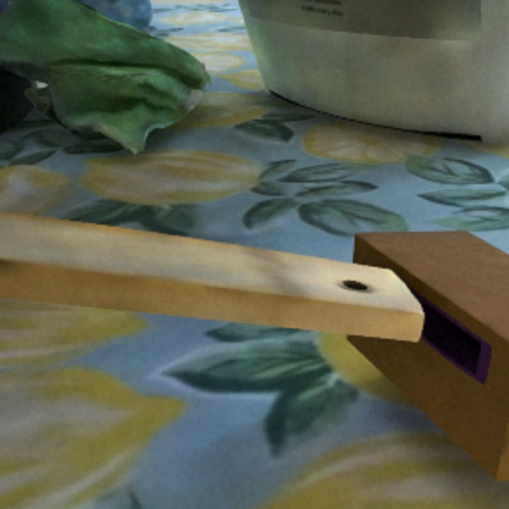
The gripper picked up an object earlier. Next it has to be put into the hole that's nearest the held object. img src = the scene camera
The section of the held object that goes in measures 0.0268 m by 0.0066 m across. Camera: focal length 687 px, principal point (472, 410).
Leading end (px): (410, 305)
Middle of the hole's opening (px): (441, 332)
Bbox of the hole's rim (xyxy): [408, 293, 480, 372]
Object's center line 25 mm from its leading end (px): (291, 289)
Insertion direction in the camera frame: [0.81, -0.16, 0.56]
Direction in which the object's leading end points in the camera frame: [0.90, 0.06, 0.44]
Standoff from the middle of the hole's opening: 4.2 mm
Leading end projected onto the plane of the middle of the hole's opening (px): (427, 304)
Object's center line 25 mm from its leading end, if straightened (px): (298, 315)

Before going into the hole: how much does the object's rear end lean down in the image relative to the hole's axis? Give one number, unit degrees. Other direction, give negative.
-12

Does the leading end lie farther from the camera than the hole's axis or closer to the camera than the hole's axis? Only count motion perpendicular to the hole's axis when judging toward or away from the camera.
Farther

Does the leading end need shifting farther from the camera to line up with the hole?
No

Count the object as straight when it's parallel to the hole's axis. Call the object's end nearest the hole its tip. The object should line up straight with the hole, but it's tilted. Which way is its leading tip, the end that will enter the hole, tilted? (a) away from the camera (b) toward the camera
b

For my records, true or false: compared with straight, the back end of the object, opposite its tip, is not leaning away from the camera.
False
